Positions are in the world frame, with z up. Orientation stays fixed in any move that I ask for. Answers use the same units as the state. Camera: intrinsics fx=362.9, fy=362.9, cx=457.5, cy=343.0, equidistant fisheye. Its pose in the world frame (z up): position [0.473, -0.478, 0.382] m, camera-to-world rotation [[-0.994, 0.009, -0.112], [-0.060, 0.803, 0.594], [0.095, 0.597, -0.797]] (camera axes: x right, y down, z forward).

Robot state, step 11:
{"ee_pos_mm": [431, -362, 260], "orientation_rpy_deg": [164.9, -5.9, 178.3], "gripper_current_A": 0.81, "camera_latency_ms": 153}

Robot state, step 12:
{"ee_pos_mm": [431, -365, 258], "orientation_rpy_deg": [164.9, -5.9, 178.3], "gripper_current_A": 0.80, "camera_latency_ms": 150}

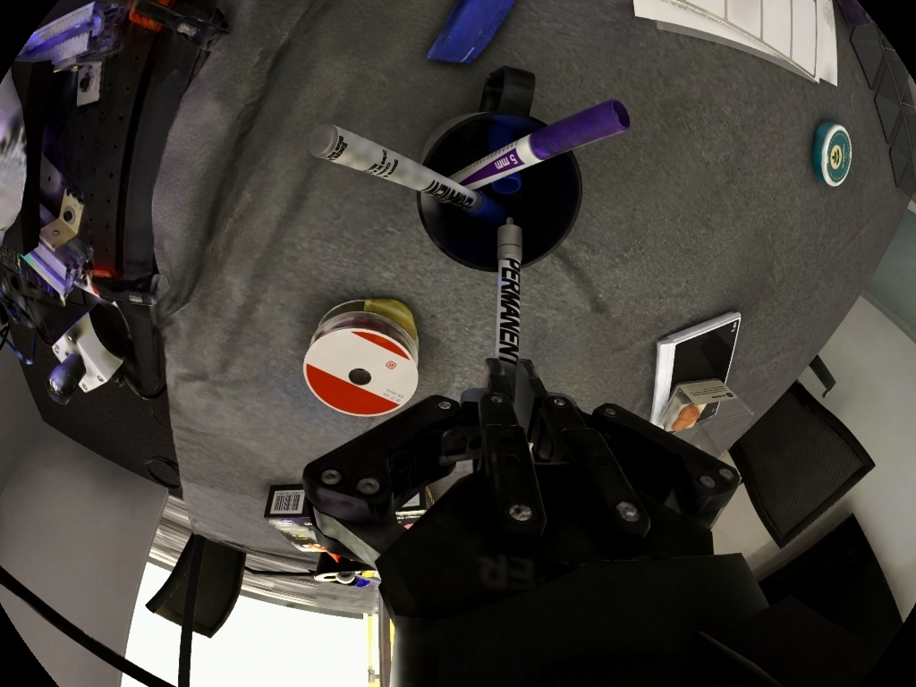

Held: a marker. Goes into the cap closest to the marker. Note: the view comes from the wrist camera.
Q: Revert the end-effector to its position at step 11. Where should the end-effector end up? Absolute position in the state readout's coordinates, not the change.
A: [431, -362, 260]
